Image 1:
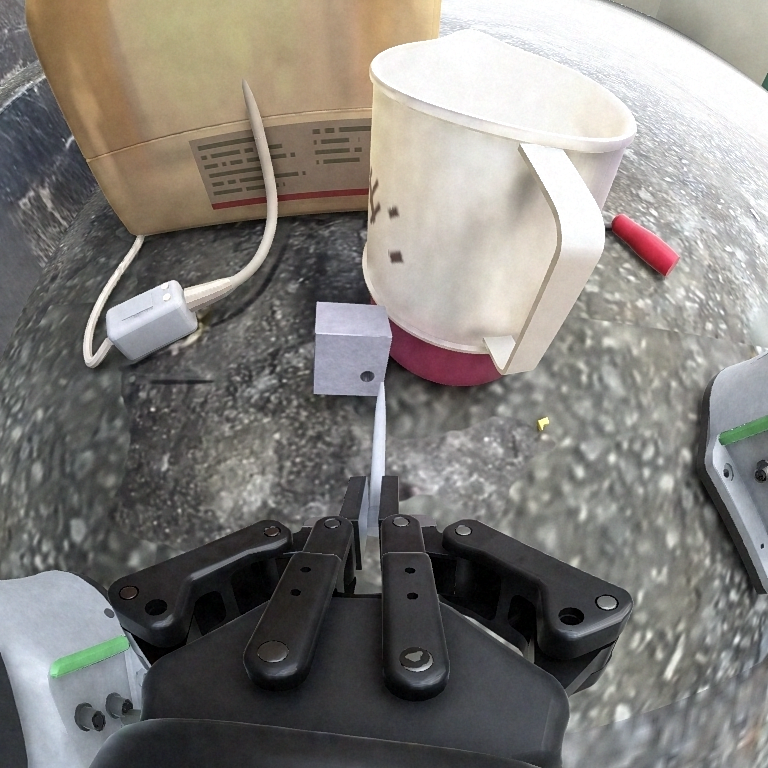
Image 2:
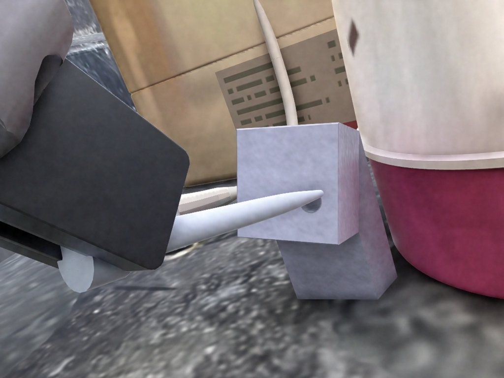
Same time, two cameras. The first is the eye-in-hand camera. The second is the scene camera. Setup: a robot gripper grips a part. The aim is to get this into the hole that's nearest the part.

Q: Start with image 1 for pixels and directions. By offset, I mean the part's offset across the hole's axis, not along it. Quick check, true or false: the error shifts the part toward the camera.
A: True
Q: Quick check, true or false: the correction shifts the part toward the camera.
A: False
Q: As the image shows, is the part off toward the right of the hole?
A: Yes
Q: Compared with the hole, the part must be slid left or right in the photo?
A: Left
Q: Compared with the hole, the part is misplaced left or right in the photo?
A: Right
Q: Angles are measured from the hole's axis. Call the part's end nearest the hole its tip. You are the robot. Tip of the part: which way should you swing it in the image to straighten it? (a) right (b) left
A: b
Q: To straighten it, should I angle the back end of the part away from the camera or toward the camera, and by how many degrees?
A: Toward the camera, 2.0 degrees
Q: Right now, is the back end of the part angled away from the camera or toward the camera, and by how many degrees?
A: Away from the camera, 2.0 degrees
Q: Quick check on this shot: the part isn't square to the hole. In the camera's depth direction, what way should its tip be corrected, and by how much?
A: Away from the camera, 2.0°
